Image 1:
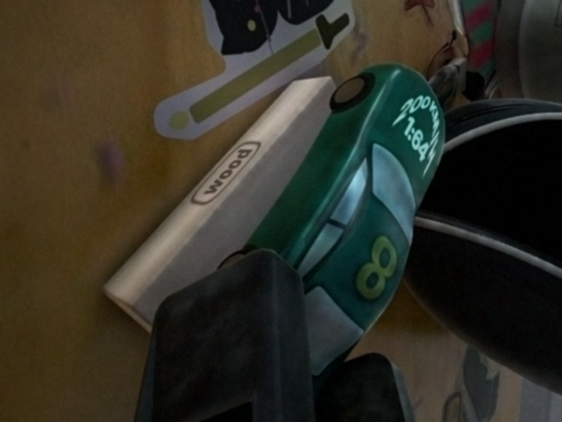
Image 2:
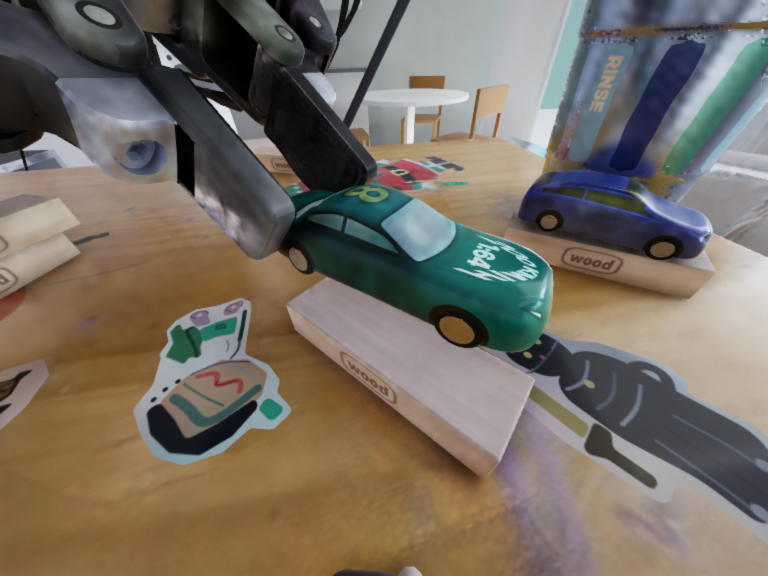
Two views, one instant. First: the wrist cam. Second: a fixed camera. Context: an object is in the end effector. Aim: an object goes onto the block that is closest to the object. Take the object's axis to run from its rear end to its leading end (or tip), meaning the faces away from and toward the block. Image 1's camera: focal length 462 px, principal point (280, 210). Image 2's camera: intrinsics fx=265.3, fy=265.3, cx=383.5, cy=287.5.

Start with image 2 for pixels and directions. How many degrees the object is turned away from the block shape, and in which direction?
6° counterclockwise

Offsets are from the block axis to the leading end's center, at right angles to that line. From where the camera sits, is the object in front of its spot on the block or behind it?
behind

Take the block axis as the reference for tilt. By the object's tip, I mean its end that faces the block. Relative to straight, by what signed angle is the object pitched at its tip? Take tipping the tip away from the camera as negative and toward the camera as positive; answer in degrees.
+2°
